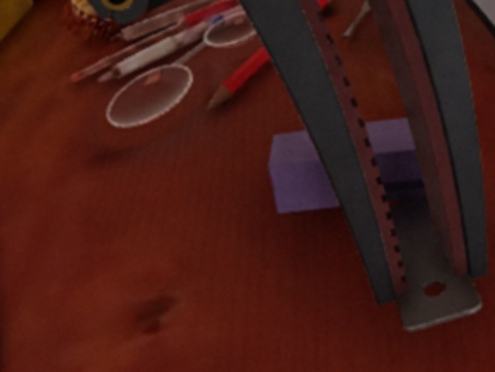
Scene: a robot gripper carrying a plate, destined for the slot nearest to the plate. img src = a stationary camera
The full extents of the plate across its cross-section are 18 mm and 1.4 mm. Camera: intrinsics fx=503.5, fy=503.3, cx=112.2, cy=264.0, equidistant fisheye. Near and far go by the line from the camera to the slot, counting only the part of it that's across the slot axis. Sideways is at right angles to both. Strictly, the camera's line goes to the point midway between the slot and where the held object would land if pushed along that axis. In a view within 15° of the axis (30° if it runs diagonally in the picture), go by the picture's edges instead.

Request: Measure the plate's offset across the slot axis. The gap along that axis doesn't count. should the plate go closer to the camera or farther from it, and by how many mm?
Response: closer to the camera, 5.1 mm

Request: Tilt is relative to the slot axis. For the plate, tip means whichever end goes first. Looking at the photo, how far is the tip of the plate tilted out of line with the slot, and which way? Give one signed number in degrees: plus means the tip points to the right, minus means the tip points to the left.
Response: -3°

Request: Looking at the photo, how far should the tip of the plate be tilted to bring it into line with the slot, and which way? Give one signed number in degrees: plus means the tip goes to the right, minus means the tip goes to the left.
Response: 3°

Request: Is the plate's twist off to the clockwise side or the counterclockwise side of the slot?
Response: counterclockwise

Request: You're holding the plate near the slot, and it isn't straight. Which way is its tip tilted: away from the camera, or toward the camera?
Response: toward

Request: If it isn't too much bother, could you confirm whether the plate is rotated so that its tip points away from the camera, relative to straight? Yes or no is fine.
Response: No
